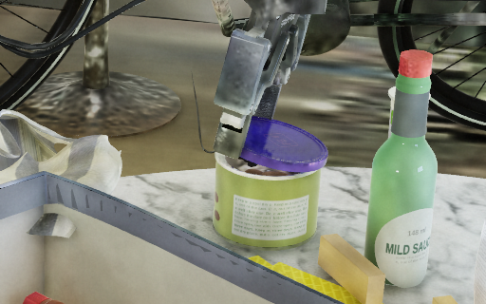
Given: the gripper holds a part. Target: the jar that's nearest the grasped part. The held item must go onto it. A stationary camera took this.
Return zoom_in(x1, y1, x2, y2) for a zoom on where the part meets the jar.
zoom_in(180, 10, 410, 240)
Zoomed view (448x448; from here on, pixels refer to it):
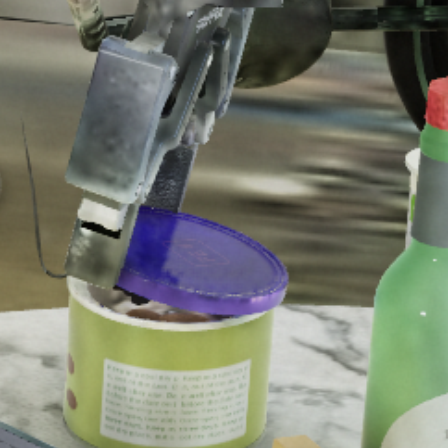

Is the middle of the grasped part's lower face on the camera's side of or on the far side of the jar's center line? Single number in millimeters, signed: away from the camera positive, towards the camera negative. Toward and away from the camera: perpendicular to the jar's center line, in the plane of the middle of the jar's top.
-8.5

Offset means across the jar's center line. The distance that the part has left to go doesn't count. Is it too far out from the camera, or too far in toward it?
Too far in toward the camera, 8.5 mm.

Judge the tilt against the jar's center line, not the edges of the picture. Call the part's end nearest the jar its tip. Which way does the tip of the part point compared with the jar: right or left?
Left

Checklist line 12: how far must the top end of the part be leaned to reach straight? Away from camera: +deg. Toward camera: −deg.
-2°

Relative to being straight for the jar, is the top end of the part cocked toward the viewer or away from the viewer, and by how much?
Away from the viewer, 2°

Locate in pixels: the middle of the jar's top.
(173, 279)

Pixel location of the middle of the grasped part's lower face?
(179, 267)

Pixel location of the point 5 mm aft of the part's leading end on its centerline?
(182, 255)

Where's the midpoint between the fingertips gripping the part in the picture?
(113, 272)

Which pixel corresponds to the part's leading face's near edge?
(178, 308)

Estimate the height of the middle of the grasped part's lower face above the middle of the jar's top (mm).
9.2 mm

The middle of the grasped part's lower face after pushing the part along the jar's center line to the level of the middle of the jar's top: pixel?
(178, 288)
